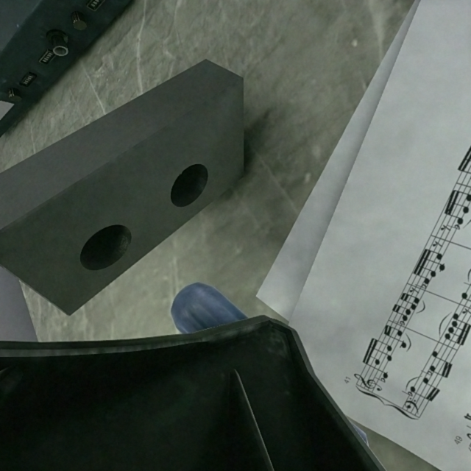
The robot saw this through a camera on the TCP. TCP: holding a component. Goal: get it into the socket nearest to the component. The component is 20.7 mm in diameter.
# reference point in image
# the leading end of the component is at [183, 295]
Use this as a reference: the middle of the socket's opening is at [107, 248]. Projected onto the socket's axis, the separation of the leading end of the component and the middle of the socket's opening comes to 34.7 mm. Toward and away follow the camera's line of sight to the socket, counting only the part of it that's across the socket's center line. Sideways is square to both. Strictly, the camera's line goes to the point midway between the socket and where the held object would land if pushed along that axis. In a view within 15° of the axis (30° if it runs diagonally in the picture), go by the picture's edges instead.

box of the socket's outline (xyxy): [80, 224, 131, 270]
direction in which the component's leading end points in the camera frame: [-0.73, -0.57, 0.38]
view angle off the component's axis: 68°
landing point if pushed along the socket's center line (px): [130, 243]
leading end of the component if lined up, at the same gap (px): [161, 304]

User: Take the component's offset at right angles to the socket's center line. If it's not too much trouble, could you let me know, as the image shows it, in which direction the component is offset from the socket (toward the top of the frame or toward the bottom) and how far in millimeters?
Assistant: Toward the top of the frame, 7.7 mm

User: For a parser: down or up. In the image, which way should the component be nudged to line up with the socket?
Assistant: down

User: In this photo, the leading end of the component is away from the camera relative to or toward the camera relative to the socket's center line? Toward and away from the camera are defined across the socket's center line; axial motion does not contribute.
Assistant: away

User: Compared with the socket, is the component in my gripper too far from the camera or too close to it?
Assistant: It's too far from the camera.
